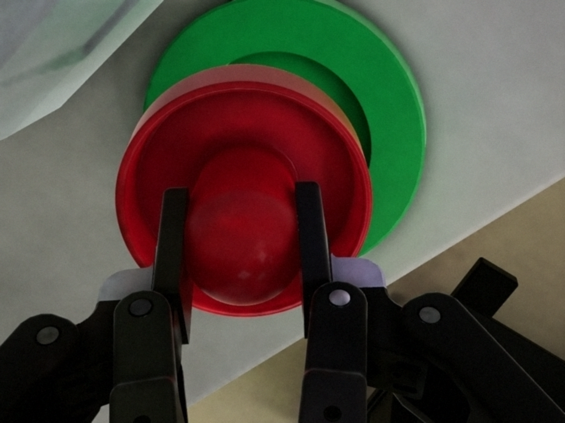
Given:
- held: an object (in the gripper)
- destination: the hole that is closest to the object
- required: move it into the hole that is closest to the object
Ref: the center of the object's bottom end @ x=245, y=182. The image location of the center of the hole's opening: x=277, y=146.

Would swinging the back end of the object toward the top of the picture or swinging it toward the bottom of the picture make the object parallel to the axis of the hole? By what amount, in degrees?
Up, 1°

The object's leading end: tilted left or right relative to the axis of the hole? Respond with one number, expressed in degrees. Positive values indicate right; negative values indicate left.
-15

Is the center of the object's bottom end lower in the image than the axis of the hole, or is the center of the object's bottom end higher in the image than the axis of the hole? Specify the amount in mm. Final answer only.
Higher, 9.6 mm

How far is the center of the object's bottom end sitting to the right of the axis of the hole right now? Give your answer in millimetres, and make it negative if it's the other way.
+6.0

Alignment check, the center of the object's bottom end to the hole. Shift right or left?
Left

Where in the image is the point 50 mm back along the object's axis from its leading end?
x=242, y=257

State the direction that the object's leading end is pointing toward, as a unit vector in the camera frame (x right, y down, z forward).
[-0.03, -0.41, 0.91]

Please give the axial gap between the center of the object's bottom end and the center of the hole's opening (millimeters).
68.4 mm

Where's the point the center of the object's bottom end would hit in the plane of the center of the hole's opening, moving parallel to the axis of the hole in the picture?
x=291, y=124
